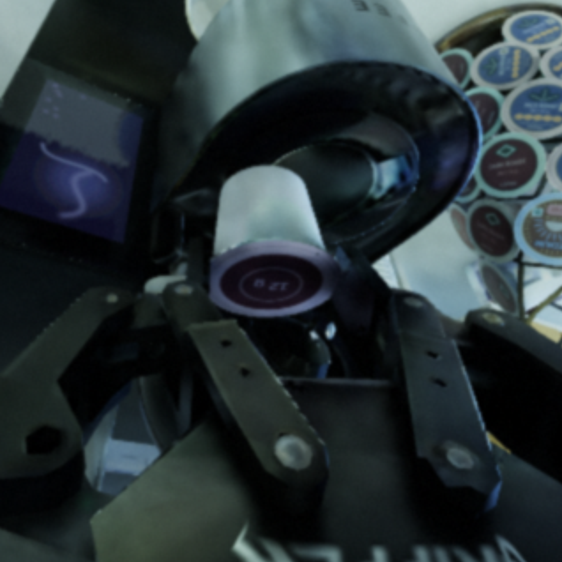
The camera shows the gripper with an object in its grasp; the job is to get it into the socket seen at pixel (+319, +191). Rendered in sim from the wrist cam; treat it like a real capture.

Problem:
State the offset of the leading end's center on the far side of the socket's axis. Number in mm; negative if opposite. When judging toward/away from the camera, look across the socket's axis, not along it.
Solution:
-8

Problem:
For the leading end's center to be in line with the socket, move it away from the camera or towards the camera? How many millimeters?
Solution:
8 mm away

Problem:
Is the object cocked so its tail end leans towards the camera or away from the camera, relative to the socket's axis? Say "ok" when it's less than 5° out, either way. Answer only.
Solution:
ok
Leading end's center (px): [262, 195]
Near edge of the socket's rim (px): [313, 145]
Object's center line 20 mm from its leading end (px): [266, 231]
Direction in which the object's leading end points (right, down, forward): [0.02, -0.72, 0.69]
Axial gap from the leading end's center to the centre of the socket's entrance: 4 mm
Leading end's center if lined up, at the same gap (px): [320, 198]
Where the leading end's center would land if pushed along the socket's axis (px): [261, 188]
